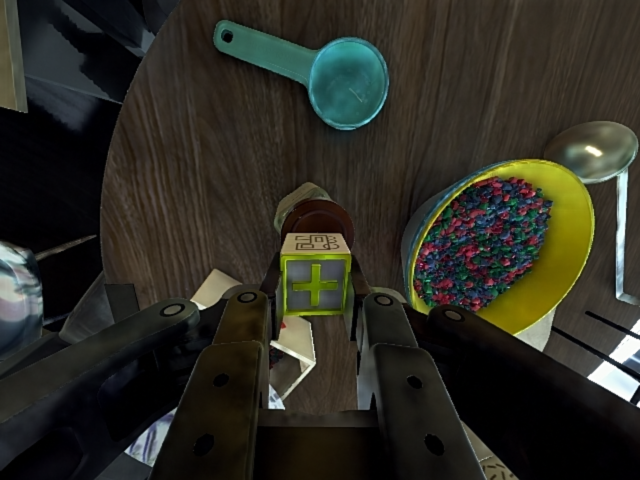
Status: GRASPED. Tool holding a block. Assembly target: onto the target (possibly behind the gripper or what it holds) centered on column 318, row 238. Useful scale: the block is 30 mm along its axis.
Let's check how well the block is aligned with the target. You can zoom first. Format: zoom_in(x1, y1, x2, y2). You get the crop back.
zoom_in(250, 180, 420, 350)
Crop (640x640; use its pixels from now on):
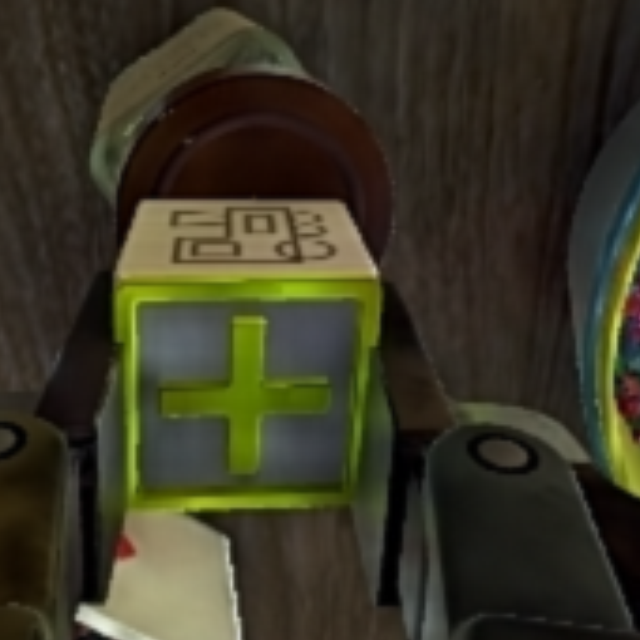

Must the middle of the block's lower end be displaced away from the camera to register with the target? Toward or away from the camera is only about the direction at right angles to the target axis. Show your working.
Leading end at (240, 295), target at (258, 220)
Gap along the axis ≈ 10.5 mm
Pushed straight on, it lands at (233, 270)
Its miss has a component of 38.5 px away from the camera
Scale that way ≈ 6.01 px/mm
Offset = 38.5 / 6.01 = 6.4 mm
Answer: no

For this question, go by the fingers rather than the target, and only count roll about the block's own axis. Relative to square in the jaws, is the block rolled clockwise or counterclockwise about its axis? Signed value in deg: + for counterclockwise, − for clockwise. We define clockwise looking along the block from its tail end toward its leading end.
2

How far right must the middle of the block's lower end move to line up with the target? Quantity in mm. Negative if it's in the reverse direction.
6.3

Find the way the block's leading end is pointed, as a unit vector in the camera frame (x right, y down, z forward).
[-0.04, -0.31, 0.95]

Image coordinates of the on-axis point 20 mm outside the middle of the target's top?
(278, 264)

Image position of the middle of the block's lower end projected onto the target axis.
(267, 241)
